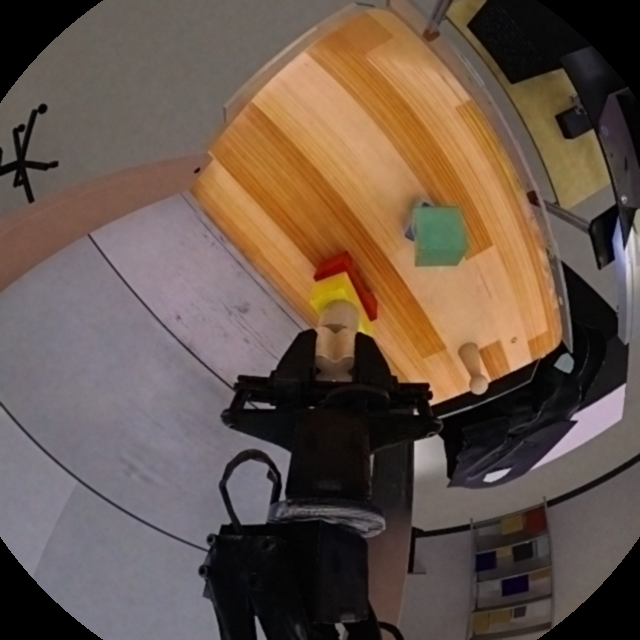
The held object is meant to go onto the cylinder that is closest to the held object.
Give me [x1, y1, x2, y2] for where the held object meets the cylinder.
[290, 290, 390, 390]
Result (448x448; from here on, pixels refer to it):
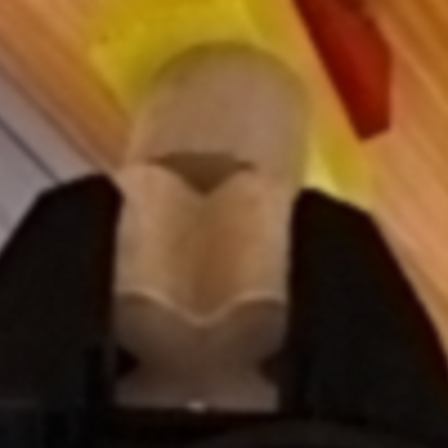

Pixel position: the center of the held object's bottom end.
[202, 236]

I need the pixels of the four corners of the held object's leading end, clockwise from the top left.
[110, 161], [298, 167], [286, 304], [115, 298]

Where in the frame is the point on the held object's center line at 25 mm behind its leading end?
[197, 366]

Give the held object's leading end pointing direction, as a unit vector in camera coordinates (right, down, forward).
[0.07, -0.60, 0.80]

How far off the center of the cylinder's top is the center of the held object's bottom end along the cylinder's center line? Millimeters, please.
4.1 mm

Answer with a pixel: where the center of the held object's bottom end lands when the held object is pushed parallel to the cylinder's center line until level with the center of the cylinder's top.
[206, 218]

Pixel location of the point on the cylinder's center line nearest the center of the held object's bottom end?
[200, 245]

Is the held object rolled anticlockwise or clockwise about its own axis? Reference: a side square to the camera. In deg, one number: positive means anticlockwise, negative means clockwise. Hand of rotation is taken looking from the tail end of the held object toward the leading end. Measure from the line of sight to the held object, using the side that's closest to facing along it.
0

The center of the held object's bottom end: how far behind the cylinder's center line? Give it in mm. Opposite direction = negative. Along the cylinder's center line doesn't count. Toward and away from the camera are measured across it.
-1.7

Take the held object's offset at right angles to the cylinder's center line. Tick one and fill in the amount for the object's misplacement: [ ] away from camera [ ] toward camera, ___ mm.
Toward camera, 1.7 mm

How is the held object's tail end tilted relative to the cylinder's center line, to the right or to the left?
right

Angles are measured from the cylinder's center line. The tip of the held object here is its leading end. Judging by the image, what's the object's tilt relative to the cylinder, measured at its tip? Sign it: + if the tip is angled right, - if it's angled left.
-7°
